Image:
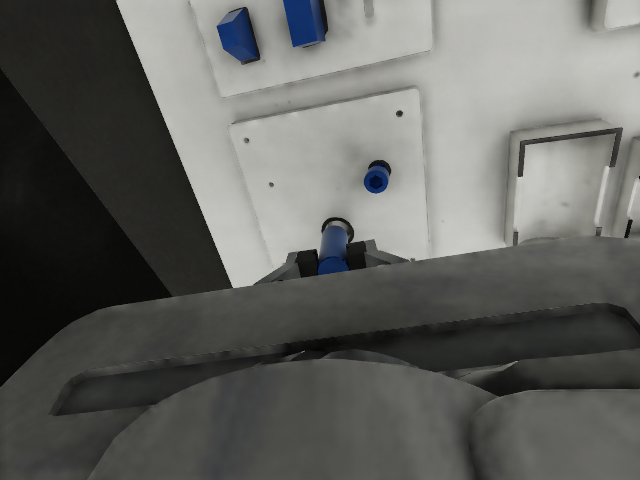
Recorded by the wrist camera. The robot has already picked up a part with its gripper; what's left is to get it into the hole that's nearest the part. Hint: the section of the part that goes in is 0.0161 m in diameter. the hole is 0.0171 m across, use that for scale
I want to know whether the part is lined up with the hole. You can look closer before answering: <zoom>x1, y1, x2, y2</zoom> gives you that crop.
<zoom>260, 200, 390, 330</zoom>
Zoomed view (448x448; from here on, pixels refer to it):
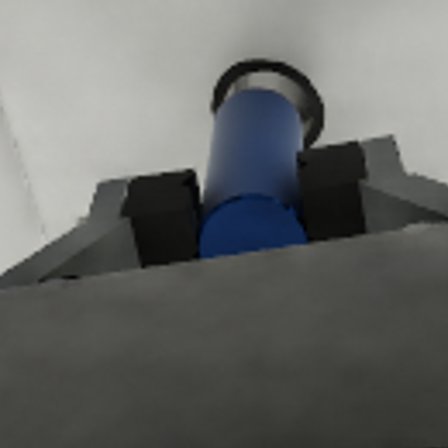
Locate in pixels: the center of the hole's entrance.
(267, 111)
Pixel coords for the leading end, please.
(257, 129)
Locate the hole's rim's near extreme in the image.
(283, 75)
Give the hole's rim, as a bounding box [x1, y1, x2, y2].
[224, 71, 312, 150]
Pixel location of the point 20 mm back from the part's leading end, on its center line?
(255, 168)
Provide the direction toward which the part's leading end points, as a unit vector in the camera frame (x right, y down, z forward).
[0.06, -0.33, 0.94]
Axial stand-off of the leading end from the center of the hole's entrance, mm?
10.6 mm
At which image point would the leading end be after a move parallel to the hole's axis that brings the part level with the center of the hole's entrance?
(269, 101)
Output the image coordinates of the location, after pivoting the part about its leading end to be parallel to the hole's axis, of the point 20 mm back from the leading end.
(231, 188)
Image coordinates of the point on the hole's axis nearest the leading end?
(256, 139)
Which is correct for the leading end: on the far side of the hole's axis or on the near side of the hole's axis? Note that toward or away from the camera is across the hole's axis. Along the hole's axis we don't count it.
near side
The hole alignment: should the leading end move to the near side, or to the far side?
far side
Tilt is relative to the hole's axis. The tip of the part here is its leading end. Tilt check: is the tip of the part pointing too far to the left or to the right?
left
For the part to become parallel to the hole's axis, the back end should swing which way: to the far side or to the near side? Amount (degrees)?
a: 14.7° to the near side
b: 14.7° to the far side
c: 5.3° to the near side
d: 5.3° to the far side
b
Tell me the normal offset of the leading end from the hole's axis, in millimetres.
2.3
